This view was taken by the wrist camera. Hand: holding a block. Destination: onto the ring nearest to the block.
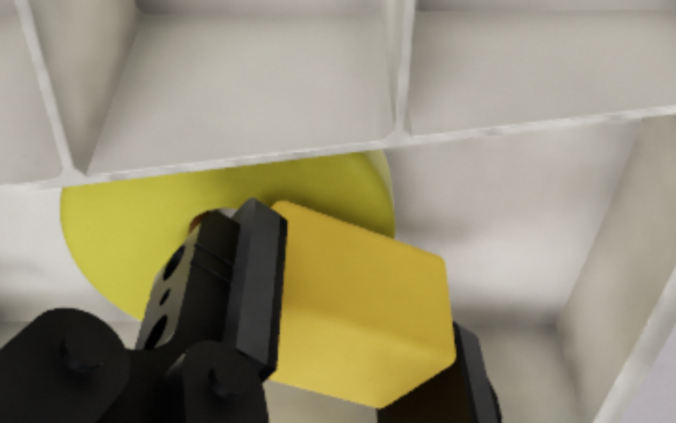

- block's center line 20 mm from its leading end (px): (333, 353)
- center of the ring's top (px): (226, 244)

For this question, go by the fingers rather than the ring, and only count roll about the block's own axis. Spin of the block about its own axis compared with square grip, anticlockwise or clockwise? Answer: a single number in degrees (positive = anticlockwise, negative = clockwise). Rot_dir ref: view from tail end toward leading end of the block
7
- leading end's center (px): (333, 257)

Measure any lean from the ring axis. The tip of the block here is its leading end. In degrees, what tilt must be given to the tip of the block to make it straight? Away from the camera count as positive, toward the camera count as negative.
+10°

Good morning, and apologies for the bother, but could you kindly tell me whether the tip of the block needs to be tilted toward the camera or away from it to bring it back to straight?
Away
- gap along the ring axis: 4 mm

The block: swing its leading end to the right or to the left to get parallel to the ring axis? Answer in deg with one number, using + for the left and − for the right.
-1

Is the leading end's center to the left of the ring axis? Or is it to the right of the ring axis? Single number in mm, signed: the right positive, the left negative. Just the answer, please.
20

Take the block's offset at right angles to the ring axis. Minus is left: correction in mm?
-20 mm

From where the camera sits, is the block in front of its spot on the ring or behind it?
in front
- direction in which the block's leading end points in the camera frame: [0.03, -0.79, 0.62]
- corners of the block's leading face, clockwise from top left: (278, 193), (448, 254), (378, 310), (221, 261)
